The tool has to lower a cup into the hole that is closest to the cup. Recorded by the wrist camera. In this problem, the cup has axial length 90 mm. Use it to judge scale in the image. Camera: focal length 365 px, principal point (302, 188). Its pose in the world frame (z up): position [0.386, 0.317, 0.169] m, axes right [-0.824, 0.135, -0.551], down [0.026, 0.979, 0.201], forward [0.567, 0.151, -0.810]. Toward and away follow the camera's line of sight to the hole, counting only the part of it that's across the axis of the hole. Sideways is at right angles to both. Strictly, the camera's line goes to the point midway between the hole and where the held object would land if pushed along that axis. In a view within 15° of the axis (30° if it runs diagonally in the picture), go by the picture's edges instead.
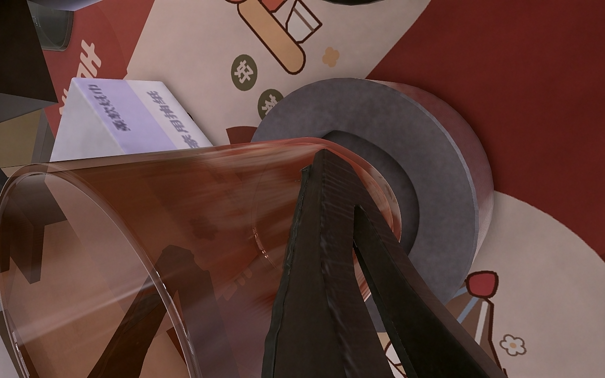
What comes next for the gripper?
Move the cup 0.8 mm toward the camera. Then push it straight in.
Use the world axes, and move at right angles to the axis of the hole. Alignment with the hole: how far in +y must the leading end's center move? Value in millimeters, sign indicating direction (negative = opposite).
-0.4
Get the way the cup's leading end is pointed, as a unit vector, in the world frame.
[0.02, 0.01, -1.00]
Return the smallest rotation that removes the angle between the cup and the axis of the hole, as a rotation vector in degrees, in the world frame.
[-1, 1, 0]
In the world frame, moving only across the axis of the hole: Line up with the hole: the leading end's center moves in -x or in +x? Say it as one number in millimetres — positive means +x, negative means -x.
-0.7
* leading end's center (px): (319, 221)
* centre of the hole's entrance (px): (337, 212)
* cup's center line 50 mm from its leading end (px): (228, 269)
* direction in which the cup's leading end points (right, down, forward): [0.54, -0.19, 0.82]
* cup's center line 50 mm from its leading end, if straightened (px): (226, 271)
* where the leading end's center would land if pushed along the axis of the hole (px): (335, 213)
